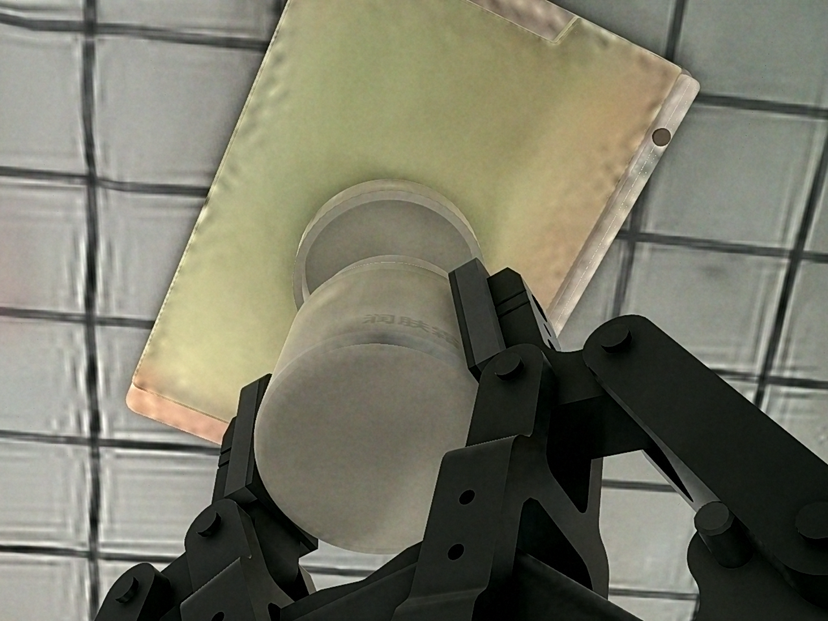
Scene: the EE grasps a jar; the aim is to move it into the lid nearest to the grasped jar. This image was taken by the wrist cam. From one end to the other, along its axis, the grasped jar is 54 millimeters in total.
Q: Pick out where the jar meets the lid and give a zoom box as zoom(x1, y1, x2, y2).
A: zoom(130, 100, 570, 540)
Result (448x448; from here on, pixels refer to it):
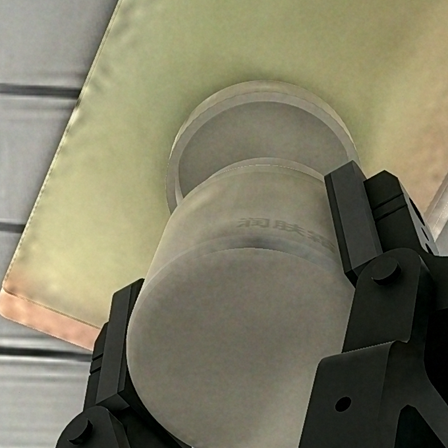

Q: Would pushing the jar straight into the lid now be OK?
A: No. Swing the jar's rear end 4° right, pivoting on its leading end. Shift the jar 12 mm closer to the camera. Then push it straight in.

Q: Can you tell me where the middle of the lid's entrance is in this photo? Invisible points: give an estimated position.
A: x=264, y=188

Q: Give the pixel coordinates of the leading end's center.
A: x=268, y=240

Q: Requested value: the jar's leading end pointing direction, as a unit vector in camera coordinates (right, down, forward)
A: [0.03, -0.39, 0.92]

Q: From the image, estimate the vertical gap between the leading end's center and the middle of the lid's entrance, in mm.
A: 5

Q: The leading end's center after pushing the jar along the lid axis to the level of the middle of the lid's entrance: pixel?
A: x=268, y=233
